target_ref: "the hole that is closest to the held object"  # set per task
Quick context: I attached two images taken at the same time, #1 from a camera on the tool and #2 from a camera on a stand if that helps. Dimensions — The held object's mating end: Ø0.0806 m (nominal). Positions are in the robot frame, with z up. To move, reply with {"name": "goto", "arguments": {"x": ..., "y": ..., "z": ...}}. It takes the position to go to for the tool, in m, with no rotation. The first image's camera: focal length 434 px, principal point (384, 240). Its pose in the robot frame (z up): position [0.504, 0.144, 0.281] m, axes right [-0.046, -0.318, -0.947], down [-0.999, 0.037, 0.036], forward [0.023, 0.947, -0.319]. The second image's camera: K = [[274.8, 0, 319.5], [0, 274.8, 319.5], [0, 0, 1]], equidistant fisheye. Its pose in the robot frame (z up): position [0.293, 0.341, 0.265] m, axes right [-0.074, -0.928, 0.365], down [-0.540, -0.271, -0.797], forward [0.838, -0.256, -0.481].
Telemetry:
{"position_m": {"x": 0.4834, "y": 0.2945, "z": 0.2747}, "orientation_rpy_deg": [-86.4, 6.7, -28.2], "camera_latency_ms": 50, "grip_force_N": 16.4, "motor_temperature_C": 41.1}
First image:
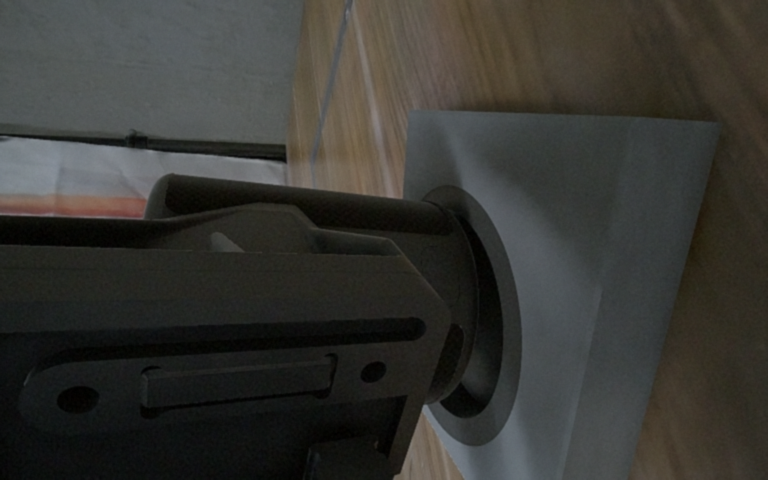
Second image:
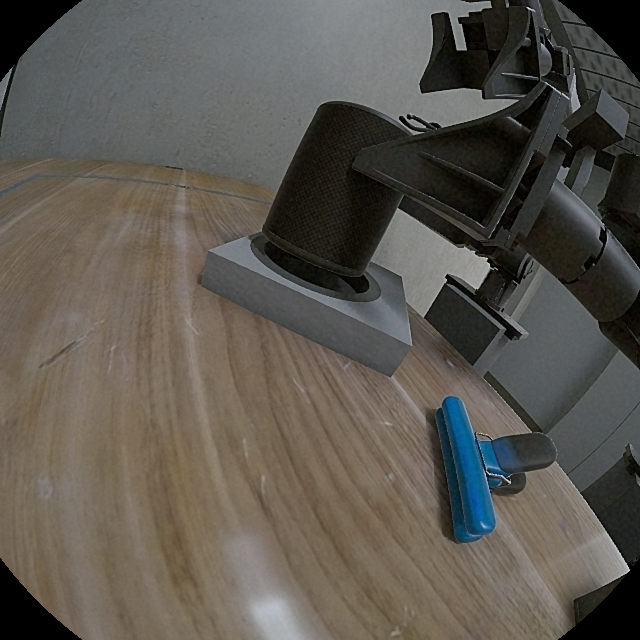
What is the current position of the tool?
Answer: {"x": 0.4834, "y": 0.2945, "z": 0.2747}
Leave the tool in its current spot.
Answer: {"name": "goto", "arguments": {"x": 0.4834, "y": 0.2945, "z": 0.2747}}
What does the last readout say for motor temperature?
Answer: 41.1 C
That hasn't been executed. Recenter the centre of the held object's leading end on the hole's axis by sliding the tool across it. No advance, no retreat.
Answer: {"name": "goto", "arguments": {"x": 0.4792, "y": 0.2884, "z": 0.2747}}
